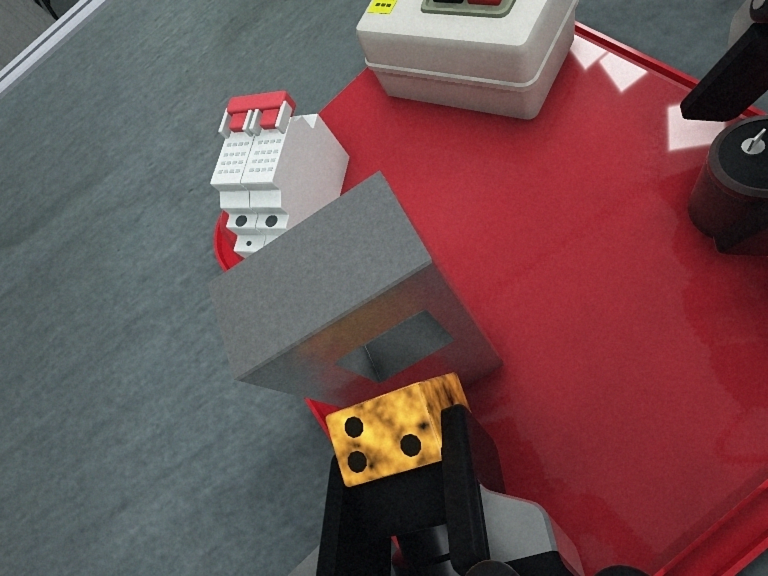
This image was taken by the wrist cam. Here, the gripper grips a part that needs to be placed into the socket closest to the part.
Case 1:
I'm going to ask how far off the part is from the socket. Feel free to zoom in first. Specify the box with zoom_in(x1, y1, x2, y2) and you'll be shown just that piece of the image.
zoom_in(140, 186, 530, 576)
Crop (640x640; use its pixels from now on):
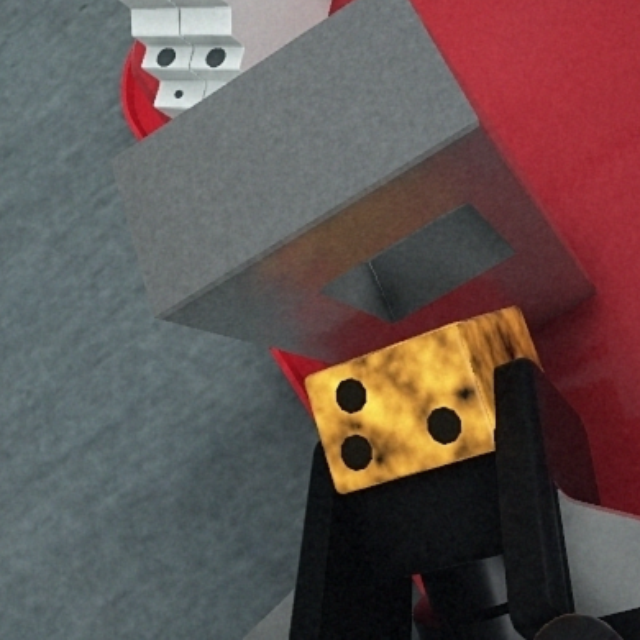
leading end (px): (418, 338)
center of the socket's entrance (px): (425, 269)
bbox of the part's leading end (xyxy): [299, 303, 520, 378]
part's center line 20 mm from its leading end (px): (458, 457)
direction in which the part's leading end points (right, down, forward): [-0.32, -0.92, 0.24]
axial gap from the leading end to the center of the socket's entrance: 11.1 mm
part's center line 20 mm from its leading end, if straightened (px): (470, 452)
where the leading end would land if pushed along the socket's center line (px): (392, 281)

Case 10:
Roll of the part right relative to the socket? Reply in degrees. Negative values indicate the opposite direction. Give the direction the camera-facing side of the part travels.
-9

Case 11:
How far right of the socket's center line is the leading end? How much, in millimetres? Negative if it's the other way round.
-6.2

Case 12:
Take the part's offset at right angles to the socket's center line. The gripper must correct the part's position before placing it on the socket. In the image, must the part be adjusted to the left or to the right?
To the right

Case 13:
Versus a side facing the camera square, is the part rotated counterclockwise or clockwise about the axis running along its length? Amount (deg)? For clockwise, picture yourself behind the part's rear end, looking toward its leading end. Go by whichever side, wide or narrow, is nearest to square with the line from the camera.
24 degrees counterclockwise

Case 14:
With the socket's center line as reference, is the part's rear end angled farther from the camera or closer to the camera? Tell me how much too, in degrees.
15 degrees farther

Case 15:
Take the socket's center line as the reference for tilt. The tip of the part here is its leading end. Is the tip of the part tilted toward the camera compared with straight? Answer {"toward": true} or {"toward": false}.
{"toward": true}

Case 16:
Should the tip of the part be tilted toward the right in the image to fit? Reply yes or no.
no

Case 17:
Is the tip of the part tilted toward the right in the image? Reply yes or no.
yes

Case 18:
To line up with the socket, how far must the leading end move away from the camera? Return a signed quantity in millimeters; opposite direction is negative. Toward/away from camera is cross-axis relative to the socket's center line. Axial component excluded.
1.8

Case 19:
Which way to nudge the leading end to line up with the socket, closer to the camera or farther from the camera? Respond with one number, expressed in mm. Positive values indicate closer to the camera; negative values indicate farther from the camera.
-1.8
